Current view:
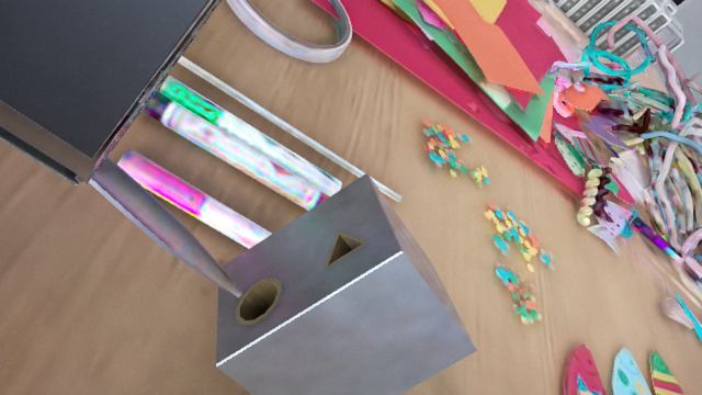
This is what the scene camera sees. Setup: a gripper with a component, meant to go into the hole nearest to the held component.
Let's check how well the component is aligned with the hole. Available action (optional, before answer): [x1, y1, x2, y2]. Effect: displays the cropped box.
[160, 210, 310, 360]
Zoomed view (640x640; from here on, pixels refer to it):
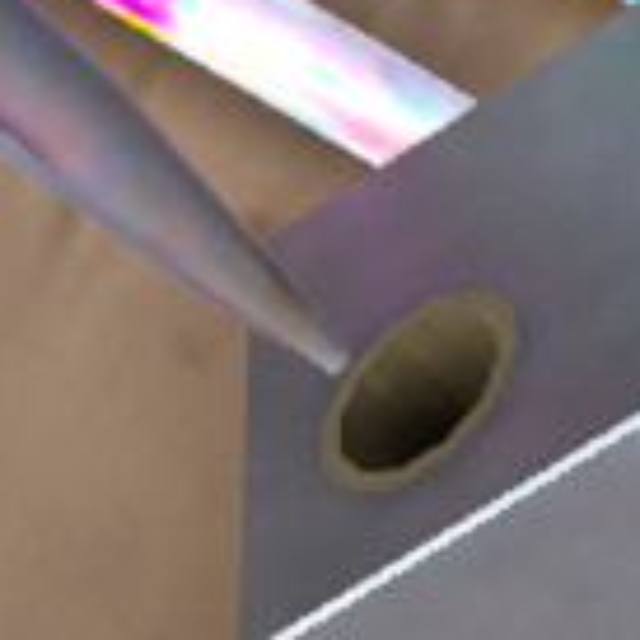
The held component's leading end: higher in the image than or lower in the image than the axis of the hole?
lower
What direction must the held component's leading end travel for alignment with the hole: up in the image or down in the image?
up
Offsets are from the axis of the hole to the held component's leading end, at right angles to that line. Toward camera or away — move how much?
1.5 mm away from the camera.
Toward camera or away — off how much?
1.5 mm toward the camera.
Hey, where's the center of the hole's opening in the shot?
(418, 387)
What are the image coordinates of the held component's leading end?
(336, 361)
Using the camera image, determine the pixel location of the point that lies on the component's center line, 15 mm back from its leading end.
(158, 202)
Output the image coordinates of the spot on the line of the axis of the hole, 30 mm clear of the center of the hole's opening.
(71, 60)
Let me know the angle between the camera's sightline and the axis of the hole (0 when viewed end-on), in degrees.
57
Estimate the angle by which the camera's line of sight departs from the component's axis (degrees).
59
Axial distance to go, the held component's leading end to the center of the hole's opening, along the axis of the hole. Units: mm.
6.3 mm
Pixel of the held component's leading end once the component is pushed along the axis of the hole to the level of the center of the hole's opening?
(403, 424)
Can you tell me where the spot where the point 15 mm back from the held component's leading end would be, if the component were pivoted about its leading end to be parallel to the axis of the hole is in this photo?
(162, 200)
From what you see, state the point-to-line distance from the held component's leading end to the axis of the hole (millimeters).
2.6
